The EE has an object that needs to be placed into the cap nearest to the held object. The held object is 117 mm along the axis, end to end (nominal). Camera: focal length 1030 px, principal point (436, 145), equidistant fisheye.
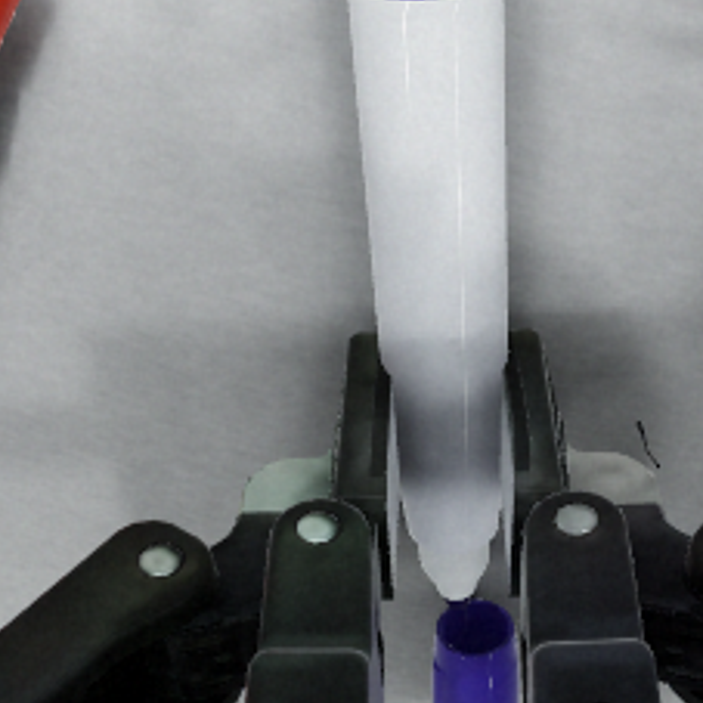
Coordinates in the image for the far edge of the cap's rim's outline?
(474, 602)
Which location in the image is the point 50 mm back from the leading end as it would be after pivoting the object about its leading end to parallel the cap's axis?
(454, 394)
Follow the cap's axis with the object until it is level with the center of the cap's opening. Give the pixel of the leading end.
(460, 628)
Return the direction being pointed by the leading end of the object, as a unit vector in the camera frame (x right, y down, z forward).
[0.05, 0.90, 0.44]
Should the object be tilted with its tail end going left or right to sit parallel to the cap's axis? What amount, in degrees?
right, 1 degree
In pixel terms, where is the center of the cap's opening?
(475, 627)
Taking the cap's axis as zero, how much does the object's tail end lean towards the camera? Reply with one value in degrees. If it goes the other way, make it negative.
1
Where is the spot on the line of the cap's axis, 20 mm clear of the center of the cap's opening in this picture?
(474, 557)
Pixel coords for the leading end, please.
(459, 605)
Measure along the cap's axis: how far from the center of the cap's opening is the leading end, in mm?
6.9 mm
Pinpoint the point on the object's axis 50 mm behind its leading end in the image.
(449, 399)
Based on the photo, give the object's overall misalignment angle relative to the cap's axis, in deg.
2 degrees
